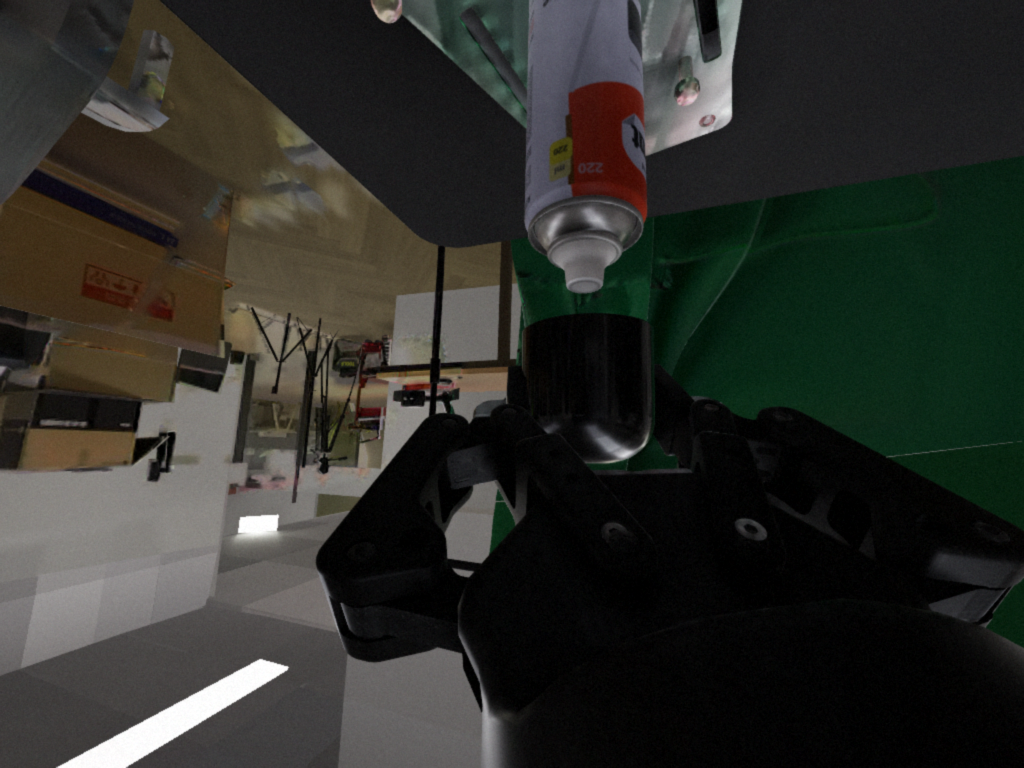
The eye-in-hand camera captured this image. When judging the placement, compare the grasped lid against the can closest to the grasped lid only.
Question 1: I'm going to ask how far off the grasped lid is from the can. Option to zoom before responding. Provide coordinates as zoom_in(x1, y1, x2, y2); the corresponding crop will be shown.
zoom_in(440, 210, 720, 490)
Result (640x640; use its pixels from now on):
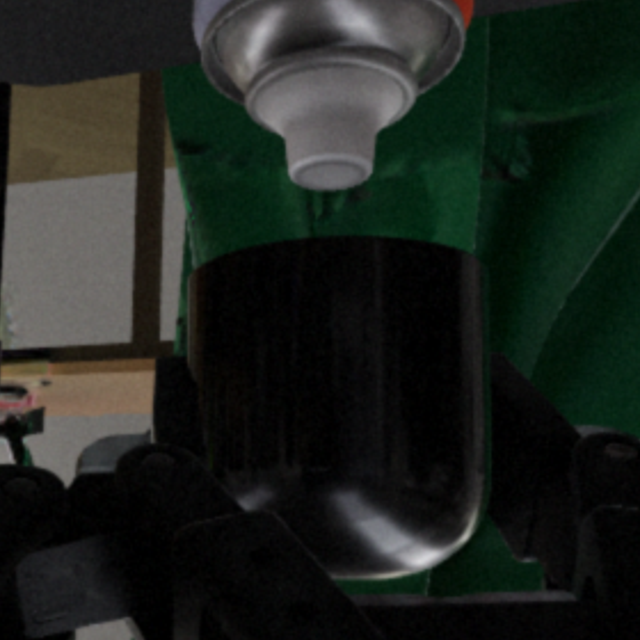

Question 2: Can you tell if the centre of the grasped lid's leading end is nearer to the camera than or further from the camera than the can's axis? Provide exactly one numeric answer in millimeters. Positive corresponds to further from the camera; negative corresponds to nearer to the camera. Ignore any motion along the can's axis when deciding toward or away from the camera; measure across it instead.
-1.5

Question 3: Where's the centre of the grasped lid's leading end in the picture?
[333, 283]

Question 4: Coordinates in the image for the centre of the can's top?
[330, 176]

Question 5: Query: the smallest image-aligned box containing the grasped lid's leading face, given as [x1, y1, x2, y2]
[187, 234, 487, 318]

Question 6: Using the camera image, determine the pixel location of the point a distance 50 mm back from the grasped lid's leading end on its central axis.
[336, 560]

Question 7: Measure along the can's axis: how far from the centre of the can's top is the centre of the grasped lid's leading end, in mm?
21.3 mm

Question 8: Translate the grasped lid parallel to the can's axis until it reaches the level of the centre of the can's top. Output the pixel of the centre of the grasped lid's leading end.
[332, 172]
